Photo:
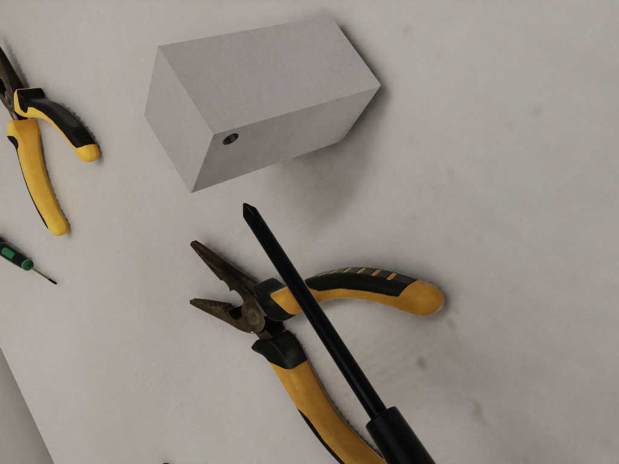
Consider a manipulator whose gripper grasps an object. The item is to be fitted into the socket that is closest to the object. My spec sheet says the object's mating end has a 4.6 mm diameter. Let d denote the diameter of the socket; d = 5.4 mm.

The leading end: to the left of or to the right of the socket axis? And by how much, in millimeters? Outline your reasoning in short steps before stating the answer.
Leading end at [244, 203], socket at [230, 139]
Gap along the axis ≈ 19.8 mm
Pushed straight in, it lands at [211, 150]
Its miss has a component of 22.6 px to the left
Scale that way ≈ 3.32 px/mm
Offset = 22.6 / 3.32 = 6.8 mm
Answer: Left, 6.8 mm

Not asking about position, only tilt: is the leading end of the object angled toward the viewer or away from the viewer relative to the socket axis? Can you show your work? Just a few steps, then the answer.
If it were straight, the object would be seen about 71° from end-on
It's seen about 56° from end-on
Its tail end leans 71 - 56 = 15° toward the viewer, so its leading end points away from the viewer
Answer: Away
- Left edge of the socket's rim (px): [223, 143]
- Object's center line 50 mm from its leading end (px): [333, 344]
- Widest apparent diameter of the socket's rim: 18 px
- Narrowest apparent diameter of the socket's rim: 8 px
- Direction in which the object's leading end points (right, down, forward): [-0.50, -0.73, 0.46]
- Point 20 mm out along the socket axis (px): [264, 192]
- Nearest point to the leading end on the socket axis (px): [264, 191]
